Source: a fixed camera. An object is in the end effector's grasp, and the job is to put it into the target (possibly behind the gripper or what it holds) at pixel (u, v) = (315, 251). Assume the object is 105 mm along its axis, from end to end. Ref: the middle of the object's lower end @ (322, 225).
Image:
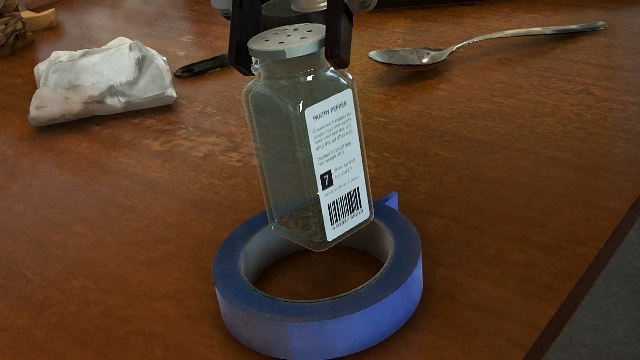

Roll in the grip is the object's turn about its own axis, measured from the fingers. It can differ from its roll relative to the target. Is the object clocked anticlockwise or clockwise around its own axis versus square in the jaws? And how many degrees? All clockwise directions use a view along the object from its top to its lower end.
clockwise, 33 deg
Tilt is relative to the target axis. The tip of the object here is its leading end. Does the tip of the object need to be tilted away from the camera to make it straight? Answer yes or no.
yes
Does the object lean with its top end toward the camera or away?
away
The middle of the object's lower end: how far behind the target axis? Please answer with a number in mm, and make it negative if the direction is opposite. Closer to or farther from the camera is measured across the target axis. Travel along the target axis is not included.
16.5
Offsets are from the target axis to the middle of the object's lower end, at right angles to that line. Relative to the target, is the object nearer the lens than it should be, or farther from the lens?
Farther
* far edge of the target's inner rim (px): (308, 210)
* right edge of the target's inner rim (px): (389, 238)
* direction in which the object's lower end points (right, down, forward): [0.16, 0.88, 0.44]
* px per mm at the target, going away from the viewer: 1.2
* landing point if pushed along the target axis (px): (323, 231)
